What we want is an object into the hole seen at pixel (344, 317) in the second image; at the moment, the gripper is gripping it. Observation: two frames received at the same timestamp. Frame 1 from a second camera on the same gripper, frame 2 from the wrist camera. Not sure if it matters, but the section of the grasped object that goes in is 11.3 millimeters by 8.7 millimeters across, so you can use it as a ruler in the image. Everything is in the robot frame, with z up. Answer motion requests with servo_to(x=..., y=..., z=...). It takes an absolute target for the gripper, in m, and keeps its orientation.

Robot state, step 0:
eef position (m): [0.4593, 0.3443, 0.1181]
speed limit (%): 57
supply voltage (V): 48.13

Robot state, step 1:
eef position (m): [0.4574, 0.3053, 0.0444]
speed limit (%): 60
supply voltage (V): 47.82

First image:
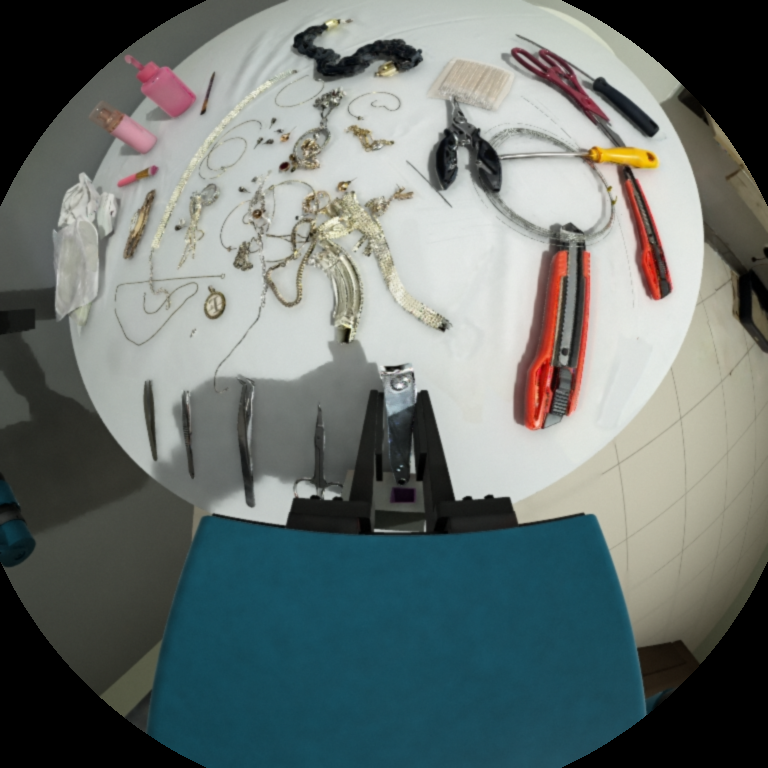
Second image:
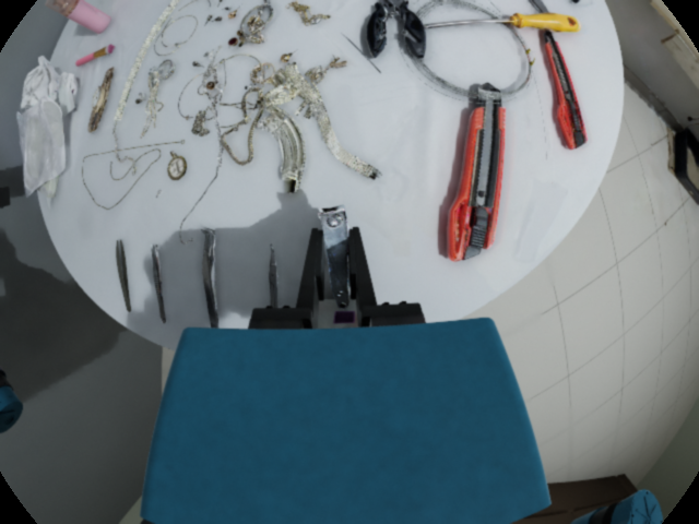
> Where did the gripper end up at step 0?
[0.4593, 0.3443, 0.1181]

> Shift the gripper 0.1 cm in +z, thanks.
servo_to(x=0.4574, y=0.3053, z=0.0454)

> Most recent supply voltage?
47.82 V
